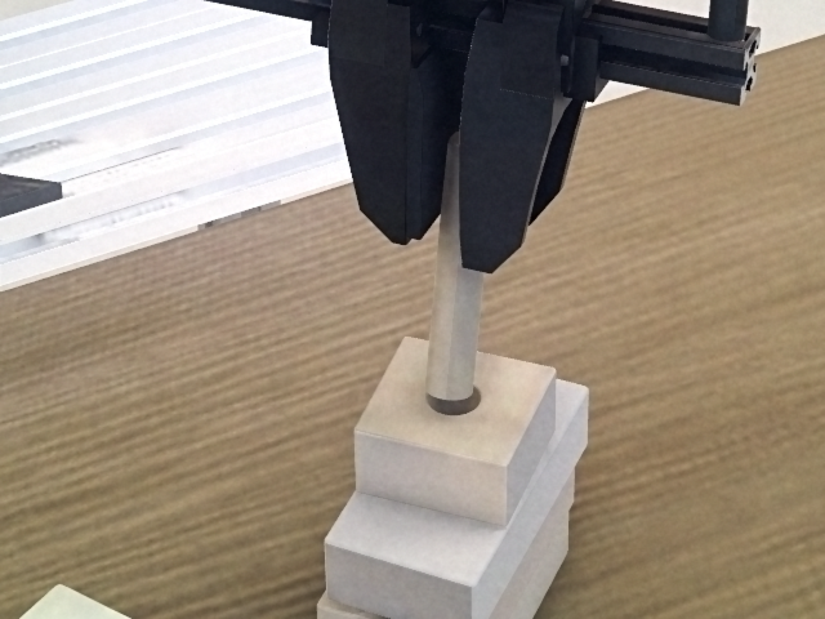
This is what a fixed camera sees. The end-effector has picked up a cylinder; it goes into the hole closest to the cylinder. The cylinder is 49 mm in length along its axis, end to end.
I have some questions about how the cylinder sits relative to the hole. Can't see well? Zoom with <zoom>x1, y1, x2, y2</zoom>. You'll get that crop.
<zoom>350, 230, 580, 460</zoom>
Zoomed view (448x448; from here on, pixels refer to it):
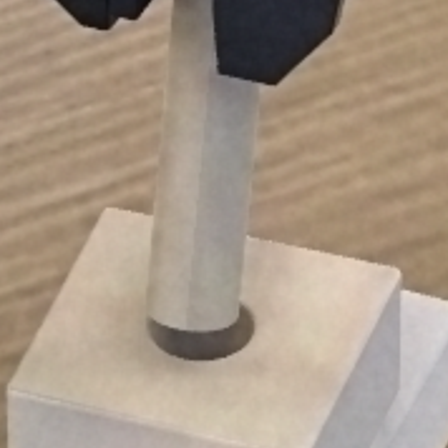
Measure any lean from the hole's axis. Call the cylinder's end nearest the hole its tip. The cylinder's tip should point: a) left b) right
b
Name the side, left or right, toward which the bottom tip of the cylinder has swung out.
left
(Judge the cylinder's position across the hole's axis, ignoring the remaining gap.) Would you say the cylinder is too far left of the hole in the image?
Yes
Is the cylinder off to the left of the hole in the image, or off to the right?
It's off to the left.
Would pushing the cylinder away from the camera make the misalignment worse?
No
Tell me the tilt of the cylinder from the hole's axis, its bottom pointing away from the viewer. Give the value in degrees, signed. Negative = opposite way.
-14
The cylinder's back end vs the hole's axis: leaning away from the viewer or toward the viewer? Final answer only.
Away
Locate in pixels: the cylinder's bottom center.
(191, 311)
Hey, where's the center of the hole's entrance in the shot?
(201, 325)
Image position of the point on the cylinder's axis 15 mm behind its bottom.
(205, 166)
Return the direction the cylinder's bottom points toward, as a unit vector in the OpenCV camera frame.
[-0.08, 0.91, 0.41]
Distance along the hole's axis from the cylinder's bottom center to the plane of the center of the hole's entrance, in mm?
2.8 mm
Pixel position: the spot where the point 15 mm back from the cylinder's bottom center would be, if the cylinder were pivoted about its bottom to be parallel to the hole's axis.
(190, 186)
